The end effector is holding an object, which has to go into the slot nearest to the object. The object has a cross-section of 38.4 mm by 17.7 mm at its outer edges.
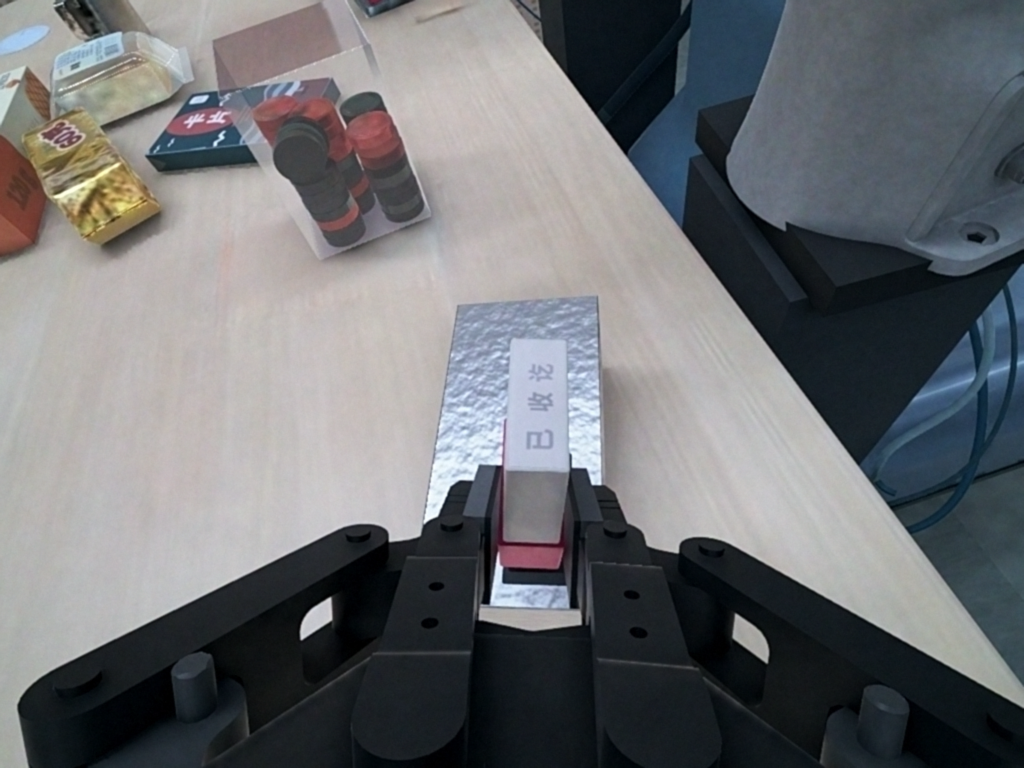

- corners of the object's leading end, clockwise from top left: (505, 449), (558, 451), (559, 569), (499, 566)
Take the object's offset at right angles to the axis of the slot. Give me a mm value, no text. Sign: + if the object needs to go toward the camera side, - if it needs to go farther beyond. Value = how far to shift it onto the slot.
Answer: -5
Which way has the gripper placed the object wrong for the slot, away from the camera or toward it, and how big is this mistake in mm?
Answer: Toward the camera, 5 mm.
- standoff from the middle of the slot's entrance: 22 mm
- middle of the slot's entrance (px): (538, 514)
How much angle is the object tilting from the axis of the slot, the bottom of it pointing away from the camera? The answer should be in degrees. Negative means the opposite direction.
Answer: 4
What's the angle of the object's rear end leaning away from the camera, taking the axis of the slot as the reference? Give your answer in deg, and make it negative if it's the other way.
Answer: -4
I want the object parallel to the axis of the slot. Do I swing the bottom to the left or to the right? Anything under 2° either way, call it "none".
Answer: right
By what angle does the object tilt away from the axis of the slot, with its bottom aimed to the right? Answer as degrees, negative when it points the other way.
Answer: -9
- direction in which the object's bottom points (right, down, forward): [0.00, 0.54, 0.84]
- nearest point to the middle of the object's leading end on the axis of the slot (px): (530, 490)
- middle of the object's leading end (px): (530, 505)
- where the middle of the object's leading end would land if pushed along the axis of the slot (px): (539, 528)
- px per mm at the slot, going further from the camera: 2.7
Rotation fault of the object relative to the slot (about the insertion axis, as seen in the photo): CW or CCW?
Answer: CCW
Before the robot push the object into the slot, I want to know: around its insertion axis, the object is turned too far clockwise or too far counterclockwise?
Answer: Too far counterclockwise
